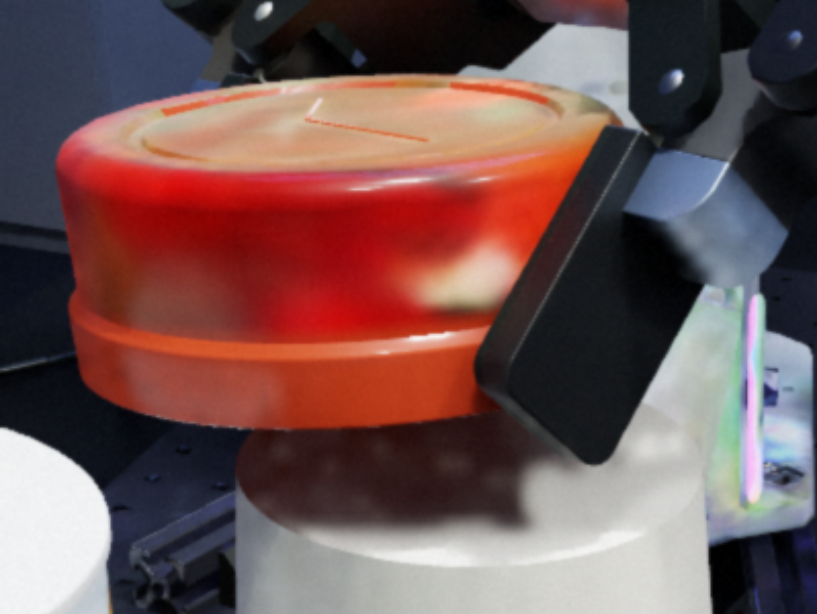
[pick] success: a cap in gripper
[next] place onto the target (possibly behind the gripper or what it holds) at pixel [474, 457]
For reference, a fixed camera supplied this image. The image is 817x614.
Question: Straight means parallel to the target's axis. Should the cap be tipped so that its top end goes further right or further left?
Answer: right
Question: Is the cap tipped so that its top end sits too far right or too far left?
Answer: left
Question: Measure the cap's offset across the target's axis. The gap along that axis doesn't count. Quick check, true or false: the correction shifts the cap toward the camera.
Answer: True
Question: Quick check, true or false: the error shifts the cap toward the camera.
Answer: False
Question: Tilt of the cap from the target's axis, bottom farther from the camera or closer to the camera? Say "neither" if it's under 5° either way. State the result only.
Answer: closer
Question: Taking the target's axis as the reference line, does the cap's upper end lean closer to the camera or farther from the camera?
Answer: farther
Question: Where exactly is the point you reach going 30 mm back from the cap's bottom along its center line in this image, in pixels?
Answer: (351, 123)
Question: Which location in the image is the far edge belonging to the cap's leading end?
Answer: (381, 274)
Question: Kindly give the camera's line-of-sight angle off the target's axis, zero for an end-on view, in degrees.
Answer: 64°
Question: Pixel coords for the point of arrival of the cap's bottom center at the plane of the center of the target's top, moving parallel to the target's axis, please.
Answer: (382, 429)
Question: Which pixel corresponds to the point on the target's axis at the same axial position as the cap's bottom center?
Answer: (471, 370)
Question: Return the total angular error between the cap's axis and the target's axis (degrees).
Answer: 8°
